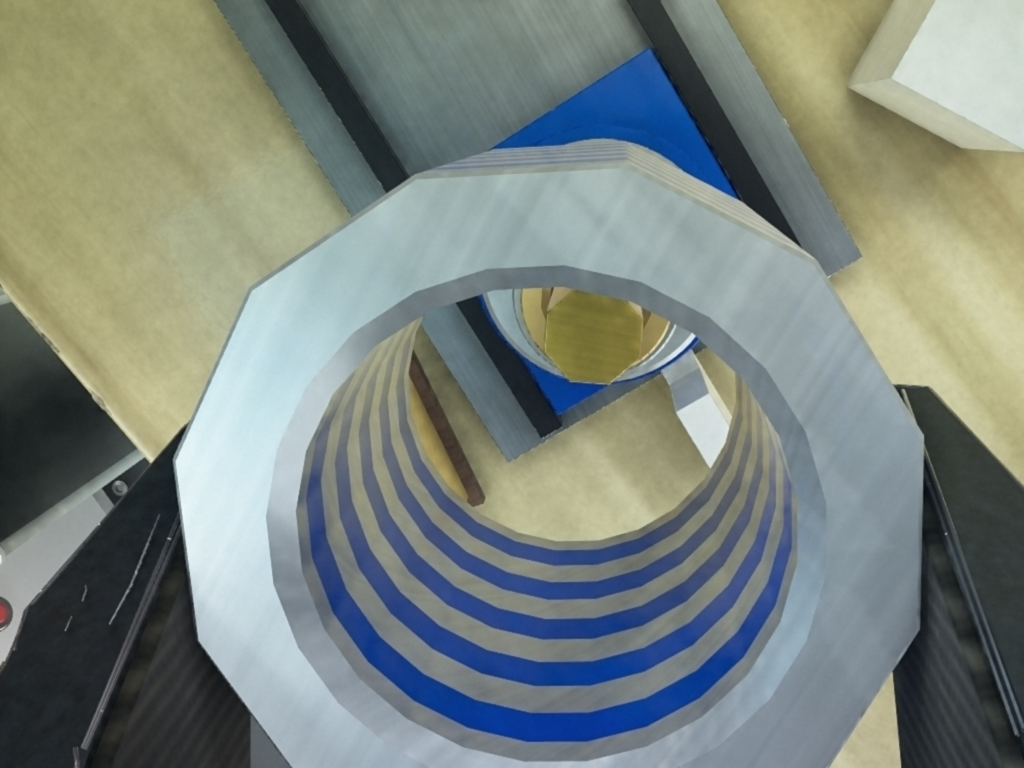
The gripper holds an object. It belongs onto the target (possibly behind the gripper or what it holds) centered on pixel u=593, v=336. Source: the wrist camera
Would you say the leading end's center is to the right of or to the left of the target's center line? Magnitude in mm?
1.9 mm left

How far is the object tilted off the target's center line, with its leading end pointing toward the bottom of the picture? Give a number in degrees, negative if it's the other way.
-1

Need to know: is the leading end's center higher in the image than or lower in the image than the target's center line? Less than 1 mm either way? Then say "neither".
neither

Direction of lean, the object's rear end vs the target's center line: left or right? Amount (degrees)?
1° left

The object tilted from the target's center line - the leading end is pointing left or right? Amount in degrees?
1° right
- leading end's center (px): (571, 383)
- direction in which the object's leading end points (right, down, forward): [0.09, -0.23, 0.97]

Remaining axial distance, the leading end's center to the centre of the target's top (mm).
Can't tell exactly from nearly end-on: about 13 to 27 mm. A side view would settle it.
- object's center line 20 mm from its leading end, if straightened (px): (563, 436)
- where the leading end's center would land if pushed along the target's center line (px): (577, 341)
